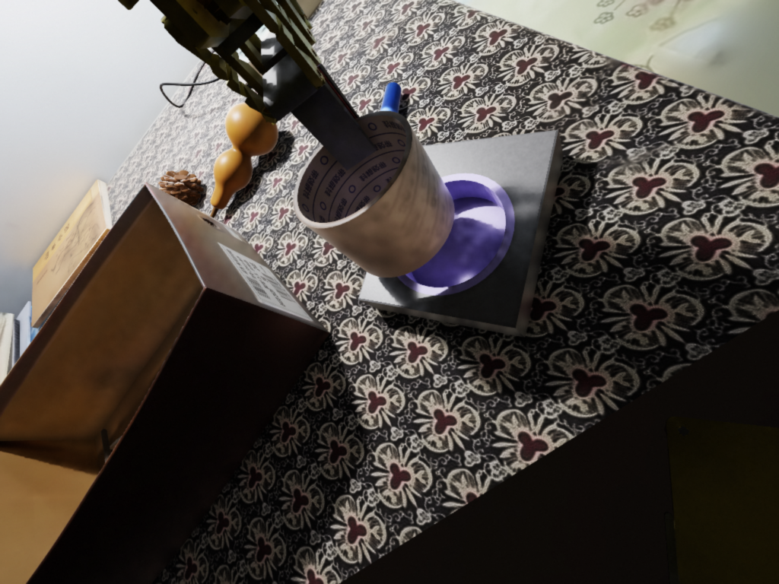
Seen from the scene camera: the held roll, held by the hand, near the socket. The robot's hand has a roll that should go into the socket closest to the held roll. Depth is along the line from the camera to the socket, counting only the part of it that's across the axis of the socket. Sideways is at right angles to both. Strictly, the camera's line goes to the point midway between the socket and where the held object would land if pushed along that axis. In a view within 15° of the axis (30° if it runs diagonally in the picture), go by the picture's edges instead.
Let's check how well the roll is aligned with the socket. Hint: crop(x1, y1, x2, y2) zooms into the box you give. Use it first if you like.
crop(220, 80, 530, 390)
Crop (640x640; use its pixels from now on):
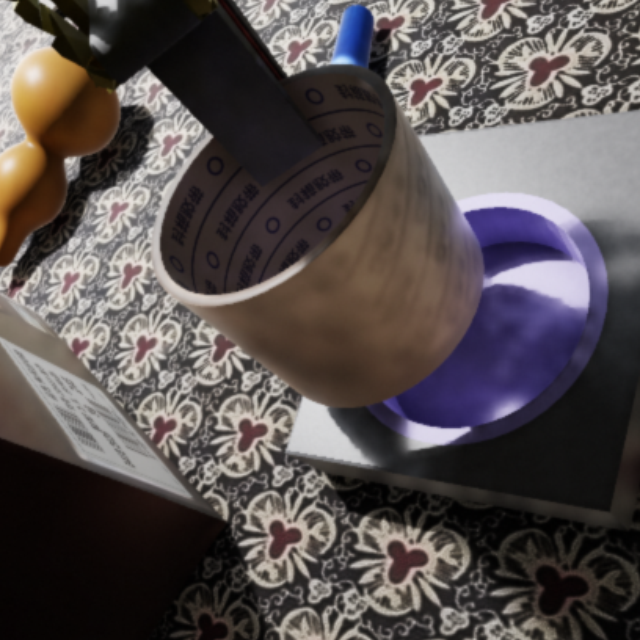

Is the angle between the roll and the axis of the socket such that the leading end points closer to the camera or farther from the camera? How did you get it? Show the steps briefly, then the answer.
If it were straight, the roll would be seen about 41° from end-on
It's seen about 45° from end-on
Its rear end leans 45 - 41 = 4° farther from the camera, so its leading end points closer to the camera
=> Closer

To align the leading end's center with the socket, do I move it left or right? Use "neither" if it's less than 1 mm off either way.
Right

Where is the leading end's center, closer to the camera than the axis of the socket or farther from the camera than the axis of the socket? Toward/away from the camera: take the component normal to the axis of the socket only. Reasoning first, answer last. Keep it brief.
Leading end at (372, 301), socket at (465, 314)
Gap along the axis ≈ 15.3 mm
Pushed straight in, it lands at (393, 320)
Its miss has a component of 46.1 px farther from the camera
Scale that way ≈ 2.35 px/mm
Offset = 46.1 / 2.35 = 19.6 mm
=> Farther

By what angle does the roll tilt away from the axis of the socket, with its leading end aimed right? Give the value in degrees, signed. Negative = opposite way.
-3

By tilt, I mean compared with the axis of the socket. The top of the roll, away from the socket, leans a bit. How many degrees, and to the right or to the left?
3° to the right
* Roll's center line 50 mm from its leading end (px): (287, 206)
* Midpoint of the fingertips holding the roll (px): (280, 139)
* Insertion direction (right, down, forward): [0.51, 0.30, 0.81]
